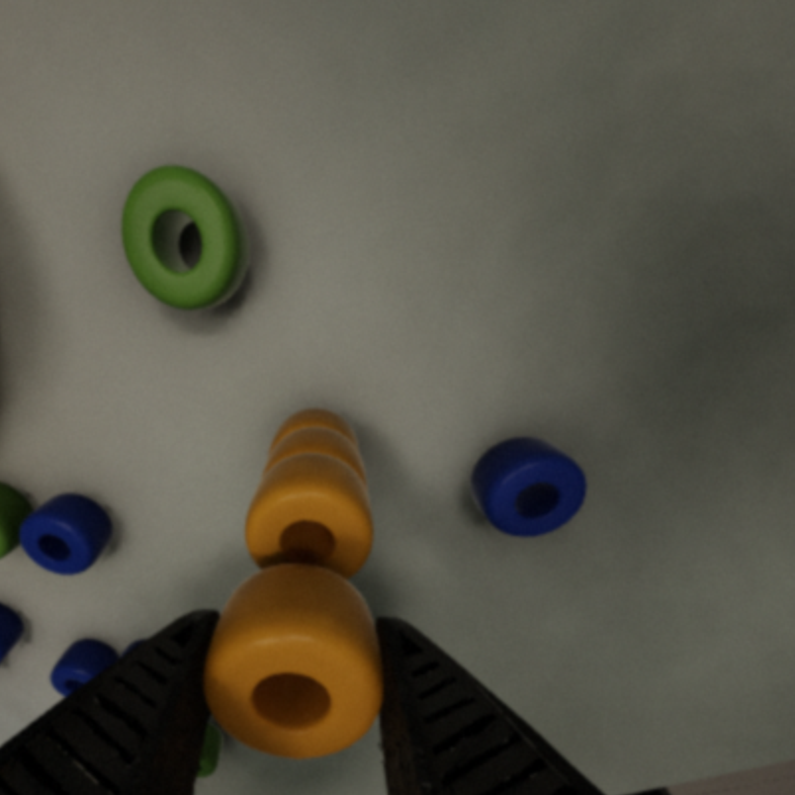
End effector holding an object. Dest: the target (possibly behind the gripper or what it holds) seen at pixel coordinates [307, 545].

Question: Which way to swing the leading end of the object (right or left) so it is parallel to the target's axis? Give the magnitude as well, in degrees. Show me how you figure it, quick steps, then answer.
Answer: Leading end at (297, 619)
10 mm back along its center line: (294, 658)
If it were straight, that would be at (293, 663)
The difference has a component of 1.0 px right
At about 5.96 px/mm, that's 1.0 / 5.96 = 0.2 mm
Its rear end leans asin(0.2 / 10) = 1° that way, so its leading end points left
=> Right, 1°

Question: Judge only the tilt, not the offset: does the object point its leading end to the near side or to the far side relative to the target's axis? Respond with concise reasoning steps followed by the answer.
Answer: If it were straight, the object would be seen about 46° from end-on
It's seen about 39° from end-on
Its rear end leans 46 - 39 = 7° to the near side, so its leading end points to the far side
=> Far side

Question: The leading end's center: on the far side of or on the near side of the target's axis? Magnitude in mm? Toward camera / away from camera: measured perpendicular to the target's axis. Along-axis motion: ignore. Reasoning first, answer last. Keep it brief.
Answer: Leading end at (297, 619), target at (307, 545)
Gap along the axis ≈ 12.9 mm
Pushed straight on, it lands at (302, 575)
Its miss has a component of 30.6 px to the far side
Scale that way ≈ 3.73 px/mm
Offset = 30.6 / 3.73 = 8.2 mm
=> Far side, 8.2 mm

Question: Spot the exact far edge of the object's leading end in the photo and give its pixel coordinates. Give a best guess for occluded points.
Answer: (292, 671)

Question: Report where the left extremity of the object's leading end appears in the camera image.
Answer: (228, 612)

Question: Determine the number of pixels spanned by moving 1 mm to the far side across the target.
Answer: 3.9

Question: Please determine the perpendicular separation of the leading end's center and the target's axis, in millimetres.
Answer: 8.2 mm
